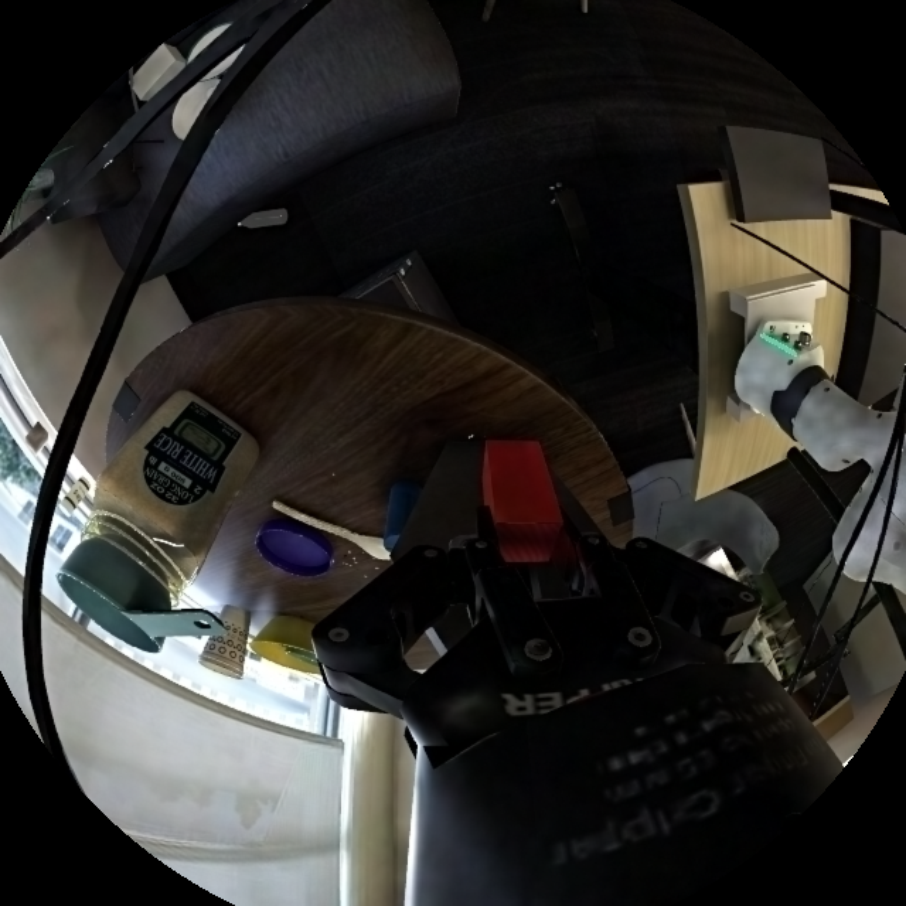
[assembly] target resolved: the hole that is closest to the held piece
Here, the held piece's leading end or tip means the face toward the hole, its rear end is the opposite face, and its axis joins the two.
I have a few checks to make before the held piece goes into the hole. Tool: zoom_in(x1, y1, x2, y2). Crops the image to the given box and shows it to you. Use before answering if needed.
zoom_in(410, 420, 620, 630)
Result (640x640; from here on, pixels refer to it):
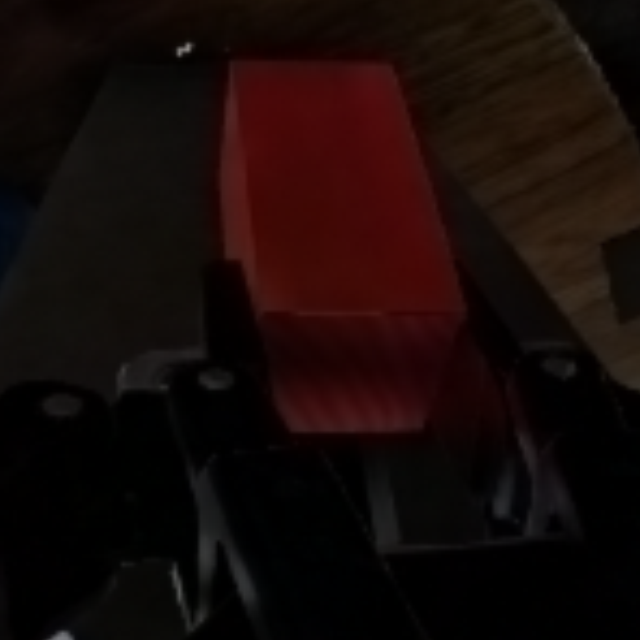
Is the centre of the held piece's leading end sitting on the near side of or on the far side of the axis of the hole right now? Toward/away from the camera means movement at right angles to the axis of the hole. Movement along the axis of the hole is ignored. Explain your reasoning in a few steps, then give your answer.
Leading end at (311, 294), hole at (292, 405)
Gap along the axis ≈ 26.6 mm
Pushed straight in, it lands at (295, 382)
Its miss has a component of 22.9 px to the far side
Scale that way ≈ 4.2 px/mm
Offset = 22.9 / 4.2 = 5.5 mm
So: Far side
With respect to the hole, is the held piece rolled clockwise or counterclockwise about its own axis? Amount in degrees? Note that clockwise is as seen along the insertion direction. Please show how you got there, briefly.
Across its leading end, its midline runs from (227, 293) to (392, 293)
Matched to the hole, that would run from (228, 295) to (392, 292)
So it's rolled about 1° clockwise
So: Clockwise, 1°
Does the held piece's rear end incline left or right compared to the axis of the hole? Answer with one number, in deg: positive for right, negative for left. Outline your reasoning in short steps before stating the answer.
Leading end at (311, 294)
20 mm back along its center line: (328, 211)
If it were straight, that would be at (325, 213)
The difference has a component of 2.5 px right
At about 6.15 px/mm, that's 2.5 / 6.15 = 0.4 mm
Its rear end leans asin(0.4 / 20) = 1° that way, so its leading end points left
So: 1
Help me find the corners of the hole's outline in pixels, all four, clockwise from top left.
(199, 286), (349, 281), (400, 543), (220, 554)
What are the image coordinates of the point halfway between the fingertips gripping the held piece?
(327, 320)
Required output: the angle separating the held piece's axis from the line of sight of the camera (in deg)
43°
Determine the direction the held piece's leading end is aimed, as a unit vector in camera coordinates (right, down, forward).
[-0.02, 0.79, 0.61]
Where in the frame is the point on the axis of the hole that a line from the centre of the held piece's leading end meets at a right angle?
(309, 317)
